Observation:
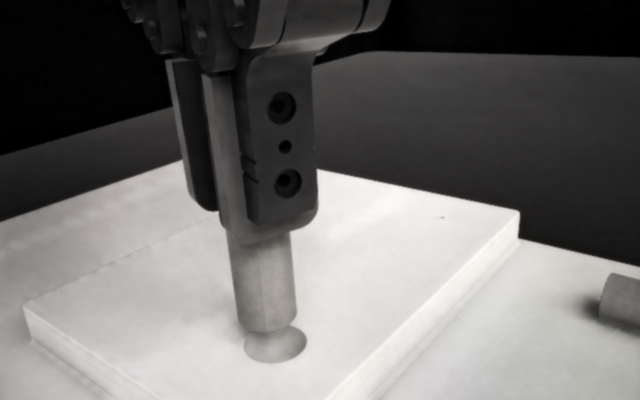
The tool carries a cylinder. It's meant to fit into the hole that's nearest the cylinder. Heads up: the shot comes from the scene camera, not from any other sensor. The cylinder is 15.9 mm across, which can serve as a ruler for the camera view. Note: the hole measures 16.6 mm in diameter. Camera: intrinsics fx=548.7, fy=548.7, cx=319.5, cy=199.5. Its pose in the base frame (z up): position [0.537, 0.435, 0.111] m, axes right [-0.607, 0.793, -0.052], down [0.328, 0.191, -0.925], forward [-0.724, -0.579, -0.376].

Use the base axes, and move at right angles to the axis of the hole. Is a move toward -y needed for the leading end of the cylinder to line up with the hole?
no
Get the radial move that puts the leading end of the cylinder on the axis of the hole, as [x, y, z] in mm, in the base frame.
[1.6, 3.4, 0.0]
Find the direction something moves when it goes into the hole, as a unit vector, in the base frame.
[0.00, 0.00, -1.00]
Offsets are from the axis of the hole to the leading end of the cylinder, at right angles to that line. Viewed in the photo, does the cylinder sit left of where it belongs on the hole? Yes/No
Yes
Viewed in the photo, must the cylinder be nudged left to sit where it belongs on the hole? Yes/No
No
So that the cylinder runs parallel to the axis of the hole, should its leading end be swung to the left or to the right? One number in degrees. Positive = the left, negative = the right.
0
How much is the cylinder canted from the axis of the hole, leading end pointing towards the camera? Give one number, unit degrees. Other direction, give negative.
-1
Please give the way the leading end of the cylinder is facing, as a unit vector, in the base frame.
[-0.02, 0.00, -1.00]
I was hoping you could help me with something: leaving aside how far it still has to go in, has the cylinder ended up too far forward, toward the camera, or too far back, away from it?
back
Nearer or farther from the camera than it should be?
farther
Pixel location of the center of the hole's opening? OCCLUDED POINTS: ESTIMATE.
(275, 342)
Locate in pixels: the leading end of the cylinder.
(267, 315)
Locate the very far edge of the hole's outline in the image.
(273, 324)
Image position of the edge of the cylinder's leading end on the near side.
(269, 333)
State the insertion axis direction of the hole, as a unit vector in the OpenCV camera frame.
[0.05, 0.93, 0.38]
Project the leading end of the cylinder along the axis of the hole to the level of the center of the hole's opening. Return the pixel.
(269, 335)
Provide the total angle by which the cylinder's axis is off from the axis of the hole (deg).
1 deg
